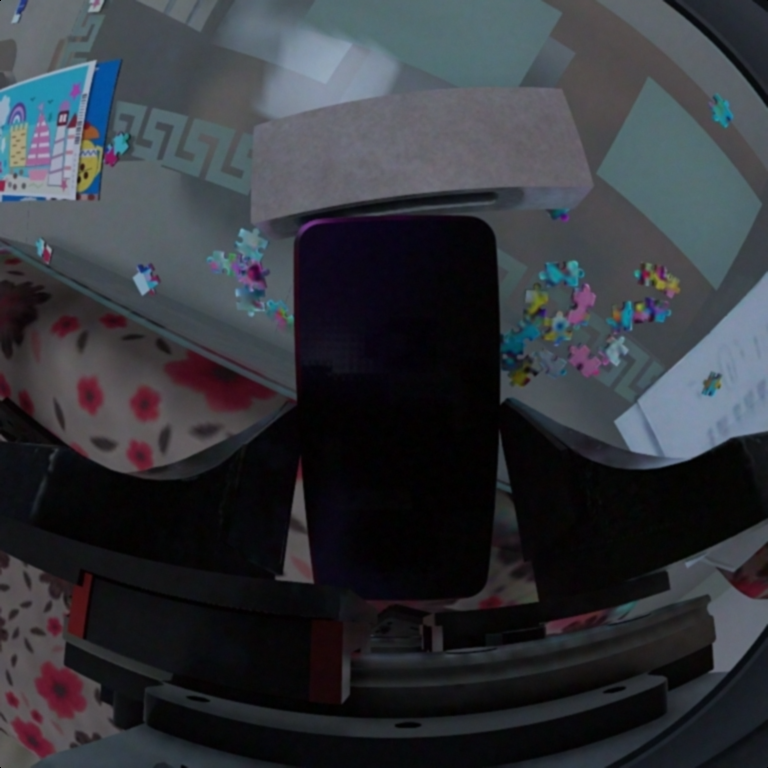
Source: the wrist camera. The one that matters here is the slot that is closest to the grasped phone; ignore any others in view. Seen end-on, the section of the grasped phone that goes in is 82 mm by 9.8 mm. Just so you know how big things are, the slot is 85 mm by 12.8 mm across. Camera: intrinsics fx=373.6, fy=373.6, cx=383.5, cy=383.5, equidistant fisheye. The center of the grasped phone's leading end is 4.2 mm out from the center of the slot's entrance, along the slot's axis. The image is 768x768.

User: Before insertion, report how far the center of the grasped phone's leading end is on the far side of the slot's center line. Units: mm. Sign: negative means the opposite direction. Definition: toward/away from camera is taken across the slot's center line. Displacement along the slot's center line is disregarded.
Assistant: 0

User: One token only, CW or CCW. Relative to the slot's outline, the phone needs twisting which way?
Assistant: CCW

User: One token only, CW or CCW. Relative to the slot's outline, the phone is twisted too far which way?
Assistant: CW

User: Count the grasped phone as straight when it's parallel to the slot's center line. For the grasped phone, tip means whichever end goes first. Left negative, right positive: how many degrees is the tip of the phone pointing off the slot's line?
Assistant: 4°

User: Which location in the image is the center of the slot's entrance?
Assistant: [394, 207]

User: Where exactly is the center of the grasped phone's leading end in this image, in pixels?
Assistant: [394, 216]

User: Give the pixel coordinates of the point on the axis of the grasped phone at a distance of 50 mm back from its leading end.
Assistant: [397, 338]

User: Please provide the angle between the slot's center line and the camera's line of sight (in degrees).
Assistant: 65°

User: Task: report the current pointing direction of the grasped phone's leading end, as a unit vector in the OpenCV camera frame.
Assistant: [-0.02, -0.99, -0.10]

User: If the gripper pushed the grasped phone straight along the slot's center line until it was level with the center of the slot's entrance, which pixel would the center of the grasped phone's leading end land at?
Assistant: [393, 207]
